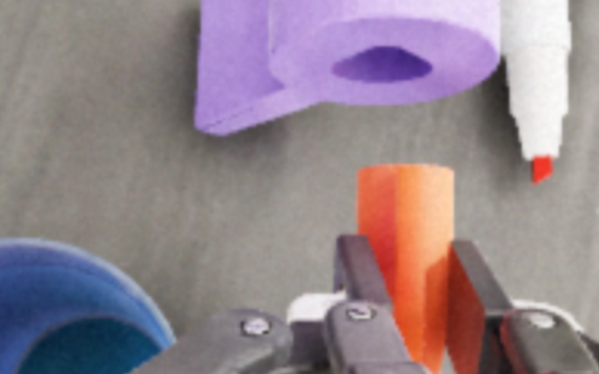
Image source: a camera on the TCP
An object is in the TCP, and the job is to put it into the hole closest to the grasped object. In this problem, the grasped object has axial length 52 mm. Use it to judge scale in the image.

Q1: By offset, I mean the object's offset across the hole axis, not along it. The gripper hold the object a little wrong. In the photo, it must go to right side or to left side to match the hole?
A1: Left side
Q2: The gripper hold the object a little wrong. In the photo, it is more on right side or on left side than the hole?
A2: Right side
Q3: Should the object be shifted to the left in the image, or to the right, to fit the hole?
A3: It should be shifted to the left.
